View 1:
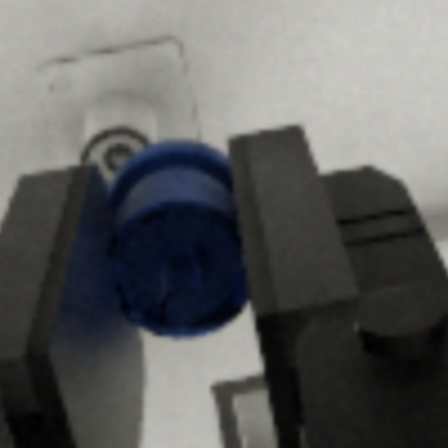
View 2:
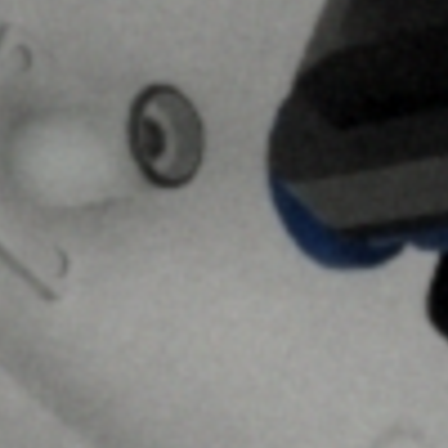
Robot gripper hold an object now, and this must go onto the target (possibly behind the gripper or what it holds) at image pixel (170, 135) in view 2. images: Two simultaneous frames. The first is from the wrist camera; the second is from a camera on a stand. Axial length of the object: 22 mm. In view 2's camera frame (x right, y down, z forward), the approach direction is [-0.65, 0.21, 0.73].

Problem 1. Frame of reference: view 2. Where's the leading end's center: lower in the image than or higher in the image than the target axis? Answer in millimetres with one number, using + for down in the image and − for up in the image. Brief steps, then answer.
Leading end at (328, 175), target at (170, 135)
Gap along the axis ≈ 12.2 mm
Pushed straight on, it lands at (210, 193)
Its miss has a component of 64.4 px down in the image
Scale that way ≈ 12.65 px/mm
Offset = 64.4 / 12.65 = 5.1 mm
Answer: 5.1
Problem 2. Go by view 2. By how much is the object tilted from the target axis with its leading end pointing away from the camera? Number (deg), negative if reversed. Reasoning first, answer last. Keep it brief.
If it were straight, the object would be seen about 51° from end-on
It's seen about 49° from end-on
Its tail end leans 51 - 49 = 2° towards the camera, so its leading end points away from the camera
Answer: 2
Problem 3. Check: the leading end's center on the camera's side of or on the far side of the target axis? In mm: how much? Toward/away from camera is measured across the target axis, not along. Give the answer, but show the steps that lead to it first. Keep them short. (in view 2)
View 2: leading end at (328, 175), target at (170, 135)
View 1: leading end at (179, 207), target at (119, 165)
Let g be the gap along the axis, d the offset away from view 2's camera, and s the offset downward in view 2
s ≈ 5.1 mm
In view 2 it looks 11.2 mm out along the axis: 0.73 g + 0.68 d - 0.01 s = 11.2
In view 1 it looks 3.8 mm out along the axis: 0.33 g - 0.81 d + 0.48 s = 3.8
Solving: g = 12.3 mm, d = 3.3 mm
Answer: far side, 3.3 mm
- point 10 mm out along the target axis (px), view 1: (117, 198)
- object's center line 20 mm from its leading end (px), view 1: (179, 298)
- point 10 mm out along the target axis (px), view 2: (264, 117)
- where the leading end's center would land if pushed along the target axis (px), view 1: (176, 165)
